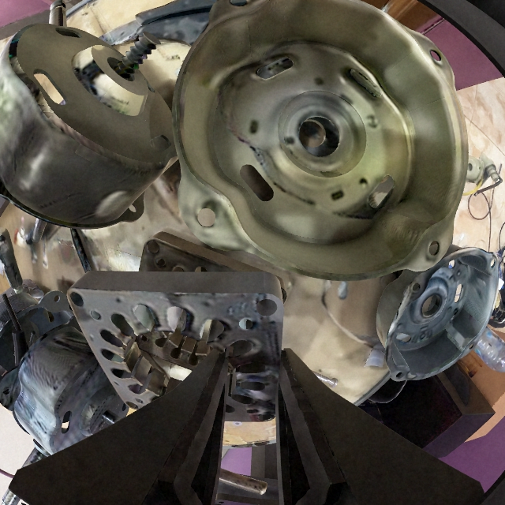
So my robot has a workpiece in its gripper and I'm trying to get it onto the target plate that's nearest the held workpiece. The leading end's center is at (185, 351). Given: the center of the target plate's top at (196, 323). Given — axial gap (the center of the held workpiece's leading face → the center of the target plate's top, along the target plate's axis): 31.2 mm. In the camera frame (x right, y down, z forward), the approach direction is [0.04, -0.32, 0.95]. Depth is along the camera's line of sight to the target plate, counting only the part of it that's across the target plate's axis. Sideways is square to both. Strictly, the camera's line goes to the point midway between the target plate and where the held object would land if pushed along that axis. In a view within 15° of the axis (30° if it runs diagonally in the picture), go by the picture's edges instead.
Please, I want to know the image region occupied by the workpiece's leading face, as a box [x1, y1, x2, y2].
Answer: [80, 270, 282, 401]

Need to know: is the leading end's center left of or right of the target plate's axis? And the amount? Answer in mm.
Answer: Right, 0.5 mm

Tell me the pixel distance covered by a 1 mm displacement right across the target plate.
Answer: 1.9

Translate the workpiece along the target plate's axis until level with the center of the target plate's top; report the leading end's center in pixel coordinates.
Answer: (201, 312)

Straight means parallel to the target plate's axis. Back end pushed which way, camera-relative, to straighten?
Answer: Toward the camera.

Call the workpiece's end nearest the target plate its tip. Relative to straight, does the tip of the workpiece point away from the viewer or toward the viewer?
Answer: toward

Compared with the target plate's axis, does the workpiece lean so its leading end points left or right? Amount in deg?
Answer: Left, 4°

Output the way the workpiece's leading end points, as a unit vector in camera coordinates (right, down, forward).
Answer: [0.01, -0.41, 0.91]

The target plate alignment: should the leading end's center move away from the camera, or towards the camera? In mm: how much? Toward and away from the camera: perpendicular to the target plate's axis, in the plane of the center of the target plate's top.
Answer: Away, 8.1 mm

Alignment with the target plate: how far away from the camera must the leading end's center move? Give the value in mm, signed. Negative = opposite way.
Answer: 8.1

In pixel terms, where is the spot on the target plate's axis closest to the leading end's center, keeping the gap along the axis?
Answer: (179, 363)

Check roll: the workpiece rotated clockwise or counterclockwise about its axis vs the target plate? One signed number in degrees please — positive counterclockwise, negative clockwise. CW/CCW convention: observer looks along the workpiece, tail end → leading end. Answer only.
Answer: 23

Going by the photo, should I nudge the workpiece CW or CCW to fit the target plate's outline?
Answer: Nudge it 23° CW.
